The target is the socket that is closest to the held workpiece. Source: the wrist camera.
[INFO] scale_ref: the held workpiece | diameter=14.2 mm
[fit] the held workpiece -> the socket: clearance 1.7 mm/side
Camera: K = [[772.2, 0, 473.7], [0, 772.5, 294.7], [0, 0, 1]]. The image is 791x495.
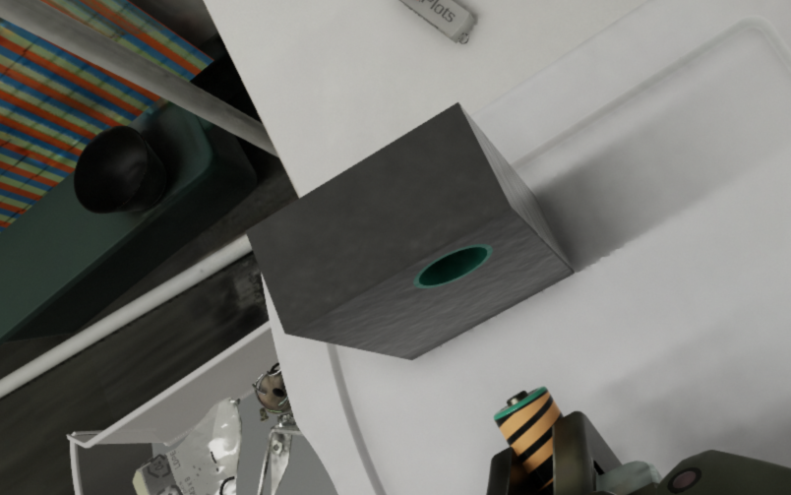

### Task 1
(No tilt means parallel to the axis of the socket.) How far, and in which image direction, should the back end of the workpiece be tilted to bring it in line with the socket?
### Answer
6° to the left
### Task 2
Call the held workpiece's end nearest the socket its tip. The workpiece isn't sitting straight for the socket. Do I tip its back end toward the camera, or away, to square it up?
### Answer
Toward
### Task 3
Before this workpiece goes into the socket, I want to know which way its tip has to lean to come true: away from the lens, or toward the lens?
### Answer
Away from the lens
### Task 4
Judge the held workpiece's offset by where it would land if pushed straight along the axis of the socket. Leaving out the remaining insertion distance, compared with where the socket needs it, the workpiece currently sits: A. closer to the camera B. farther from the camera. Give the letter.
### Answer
B
